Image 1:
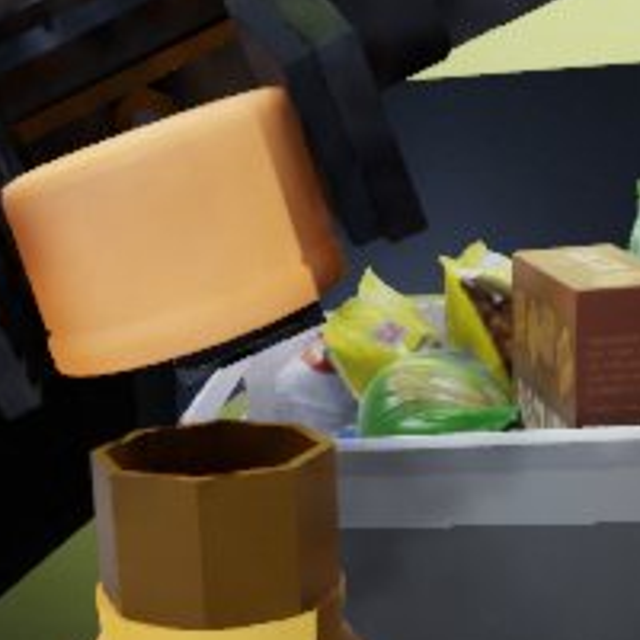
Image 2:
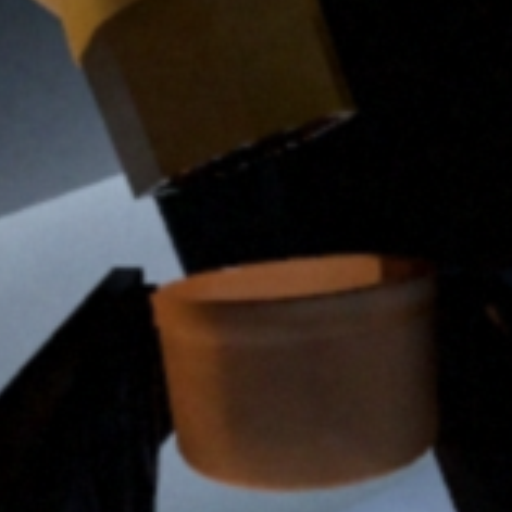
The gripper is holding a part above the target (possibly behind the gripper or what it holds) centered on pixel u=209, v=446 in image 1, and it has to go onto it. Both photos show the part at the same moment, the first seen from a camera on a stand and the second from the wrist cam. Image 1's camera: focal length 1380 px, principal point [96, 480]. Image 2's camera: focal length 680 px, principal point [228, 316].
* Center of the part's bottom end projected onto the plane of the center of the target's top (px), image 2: [245, 157]
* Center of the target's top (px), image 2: [245, 157]
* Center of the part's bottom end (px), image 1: [200, 316]
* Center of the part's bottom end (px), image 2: [289, 276]
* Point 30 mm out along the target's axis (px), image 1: [189, 153]
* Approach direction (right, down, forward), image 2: [-0.36, -0.92, -0.14]
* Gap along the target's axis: 14 mm
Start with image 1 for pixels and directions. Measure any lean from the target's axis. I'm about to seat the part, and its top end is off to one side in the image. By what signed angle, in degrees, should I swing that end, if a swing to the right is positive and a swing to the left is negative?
14°
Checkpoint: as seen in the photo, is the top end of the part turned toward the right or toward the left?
left
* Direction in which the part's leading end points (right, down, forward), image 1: [0.34, 0.90, 0.27]
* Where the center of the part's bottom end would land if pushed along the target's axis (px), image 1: [209, 447]
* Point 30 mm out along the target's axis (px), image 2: [338, 409]
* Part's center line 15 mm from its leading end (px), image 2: [302, 404]
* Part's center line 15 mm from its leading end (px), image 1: [152, 175]
